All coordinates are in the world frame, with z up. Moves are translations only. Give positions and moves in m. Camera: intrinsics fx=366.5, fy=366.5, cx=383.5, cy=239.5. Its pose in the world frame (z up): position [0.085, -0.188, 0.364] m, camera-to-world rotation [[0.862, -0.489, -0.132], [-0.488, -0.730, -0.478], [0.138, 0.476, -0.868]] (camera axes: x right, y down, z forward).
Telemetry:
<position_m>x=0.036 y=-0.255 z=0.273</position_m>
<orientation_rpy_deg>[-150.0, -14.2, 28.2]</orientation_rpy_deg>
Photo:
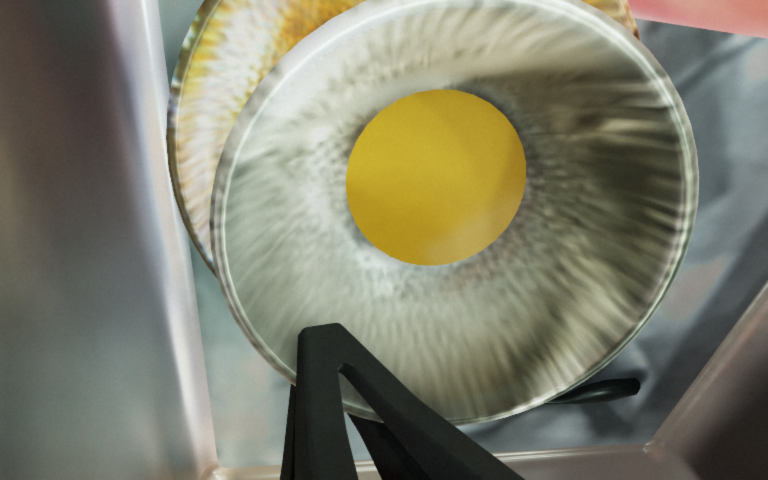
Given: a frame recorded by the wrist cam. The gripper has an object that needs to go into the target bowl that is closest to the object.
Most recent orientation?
[-150.0, -14.2, 28.2]
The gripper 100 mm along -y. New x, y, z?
x=0.036 y=-0.355 z=0.273
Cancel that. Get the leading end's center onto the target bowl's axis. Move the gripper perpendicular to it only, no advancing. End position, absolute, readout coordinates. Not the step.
x=0.037 y=-0.253 z=0.273
